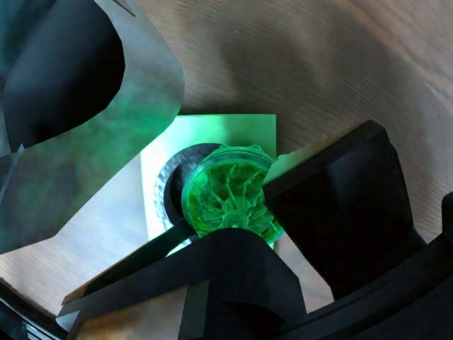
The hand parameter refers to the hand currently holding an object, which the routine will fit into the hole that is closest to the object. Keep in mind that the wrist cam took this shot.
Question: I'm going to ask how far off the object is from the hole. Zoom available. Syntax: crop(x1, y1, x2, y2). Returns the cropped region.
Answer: crop(160, 80, 400, 320)
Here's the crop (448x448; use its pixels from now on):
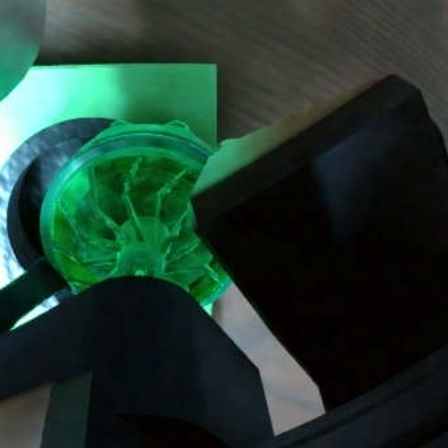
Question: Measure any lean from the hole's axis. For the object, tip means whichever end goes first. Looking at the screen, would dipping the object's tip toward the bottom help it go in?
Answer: Yes
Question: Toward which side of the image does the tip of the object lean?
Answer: Right
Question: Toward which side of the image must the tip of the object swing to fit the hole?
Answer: Left
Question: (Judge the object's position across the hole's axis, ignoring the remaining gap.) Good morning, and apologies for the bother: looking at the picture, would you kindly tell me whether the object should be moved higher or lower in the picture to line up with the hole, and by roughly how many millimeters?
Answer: Lower, by 8.5 mm
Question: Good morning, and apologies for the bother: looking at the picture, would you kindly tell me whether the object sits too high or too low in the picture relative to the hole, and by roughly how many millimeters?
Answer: Too high, by 8.5 mm
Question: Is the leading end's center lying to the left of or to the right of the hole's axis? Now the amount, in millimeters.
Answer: 15.9 mm right
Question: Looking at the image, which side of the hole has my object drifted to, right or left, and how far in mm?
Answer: Right, 15.9 mm
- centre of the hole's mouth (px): (92, 224)
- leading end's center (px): (149, 201)
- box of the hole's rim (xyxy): [6, 137, 179, 303]
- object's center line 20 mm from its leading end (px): (144, 236)
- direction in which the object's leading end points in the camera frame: [0.11, -0.35, 0.93]
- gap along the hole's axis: 7.3 mm
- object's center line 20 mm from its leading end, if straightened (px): (159, 220)
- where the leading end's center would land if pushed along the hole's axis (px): (145, 196)
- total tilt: 16°
